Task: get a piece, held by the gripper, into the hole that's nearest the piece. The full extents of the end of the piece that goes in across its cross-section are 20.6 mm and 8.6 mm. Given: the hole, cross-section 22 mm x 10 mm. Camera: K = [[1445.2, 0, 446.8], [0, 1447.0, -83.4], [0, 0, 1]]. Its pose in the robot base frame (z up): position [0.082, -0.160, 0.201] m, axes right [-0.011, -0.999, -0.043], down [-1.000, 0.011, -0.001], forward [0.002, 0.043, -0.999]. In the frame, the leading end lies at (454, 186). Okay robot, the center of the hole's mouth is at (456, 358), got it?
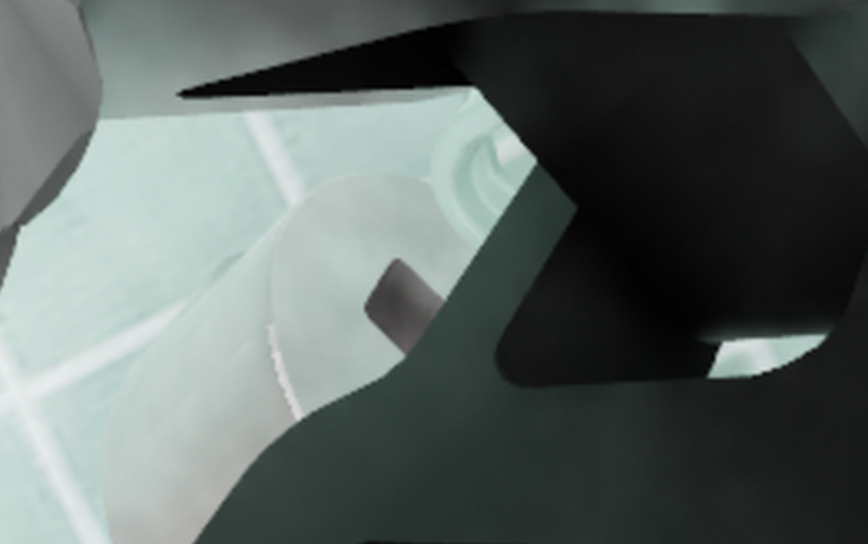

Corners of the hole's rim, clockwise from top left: (397, 253), (550, 405), (519, 469), (357, 307)
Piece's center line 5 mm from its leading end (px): (494, 180)
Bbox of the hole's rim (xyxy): [357, 253, 550, 469]
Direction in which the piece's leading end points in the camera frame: [-0.75, 0.24, 0.61]
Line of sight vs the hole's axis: 51 degrees
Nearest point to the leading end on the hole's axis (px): (533, 294)
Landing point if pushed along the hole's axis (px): (382, 253)
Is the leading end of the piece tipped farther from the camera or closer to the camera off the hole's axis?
Farther
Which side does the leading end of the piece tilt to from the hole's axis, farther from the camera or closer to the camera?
Farther
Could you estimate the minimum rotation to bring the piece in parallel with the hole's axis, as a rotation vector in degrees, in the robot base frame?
[1, 16, 21]
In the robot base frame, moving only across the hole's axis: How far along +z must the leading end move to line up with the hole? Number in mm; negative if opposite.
3
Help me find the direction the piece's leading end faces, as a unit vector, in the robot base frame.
[-0.23, 0.78, -0.58]
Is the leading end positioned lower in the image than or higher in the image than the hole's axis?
Higher
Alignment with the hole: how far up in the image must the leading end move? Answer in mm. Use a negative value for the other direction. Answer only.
-13
